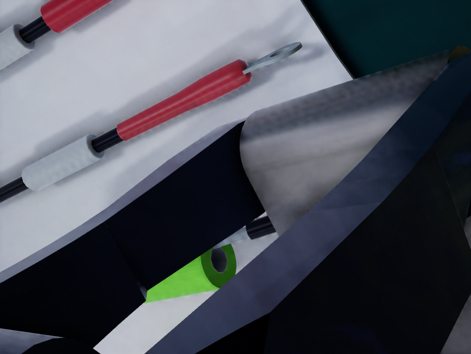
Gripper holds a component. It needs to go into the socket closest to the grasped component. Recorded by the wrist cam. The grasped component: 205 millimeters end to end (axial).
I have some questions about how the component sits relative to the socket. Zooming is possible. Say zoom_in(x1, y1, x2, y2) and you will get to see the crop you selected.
zoom_in(160, 190, 260, 290)
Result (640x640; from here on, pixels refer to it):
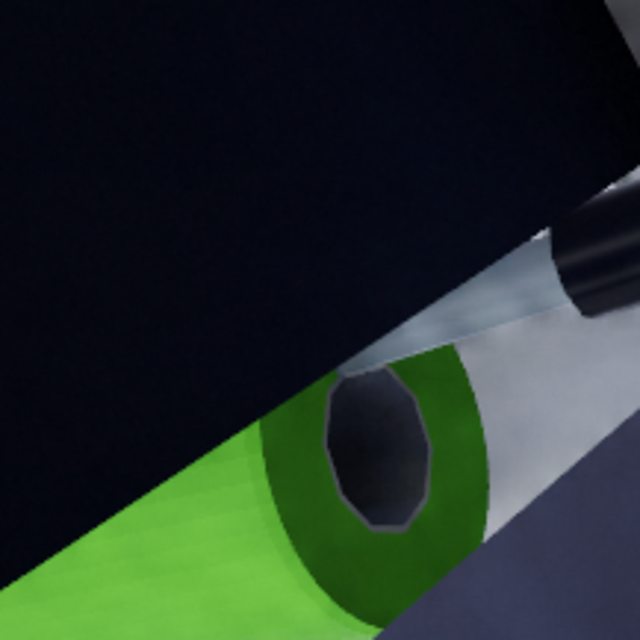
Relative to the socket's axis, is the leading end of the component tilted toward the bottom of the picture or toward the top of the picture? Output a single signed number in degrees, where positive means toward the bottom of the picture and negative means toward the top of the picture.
4
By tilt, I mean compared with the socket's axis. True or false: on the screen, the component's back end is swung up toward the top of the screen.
True
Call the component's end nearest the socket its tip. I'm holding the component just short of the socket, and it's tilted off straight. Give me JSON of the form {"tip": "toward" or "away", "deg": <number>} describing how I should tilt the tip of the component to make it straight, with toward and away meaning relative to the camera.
{"tip": "away", "deg": 9}
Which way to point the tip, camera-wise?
Away from the camera.
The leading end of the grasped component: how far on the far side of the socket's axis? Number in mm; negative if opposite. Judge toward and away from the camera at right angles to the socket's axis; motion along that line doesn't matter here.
-1.8
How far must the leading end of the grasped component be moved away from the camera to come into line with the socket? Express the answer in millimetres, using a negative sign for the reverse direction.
1.8
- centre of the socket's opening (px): x=378, y=446
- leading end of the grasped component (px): x=337, y=344
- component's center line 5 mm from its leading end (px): x=456, y=304
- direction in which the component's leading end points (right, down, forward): [-0.86, 0.33, 0.39]
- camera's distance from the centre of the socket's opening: 12.8 cm
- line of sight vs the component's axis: 62°
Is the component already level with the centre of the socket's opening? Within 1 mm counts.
yes
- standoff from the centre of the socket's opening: 0.5 mm
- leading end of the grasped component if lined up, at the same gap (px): x=389, y=443
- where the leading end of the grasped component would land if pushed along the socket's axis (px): x=326, y=347
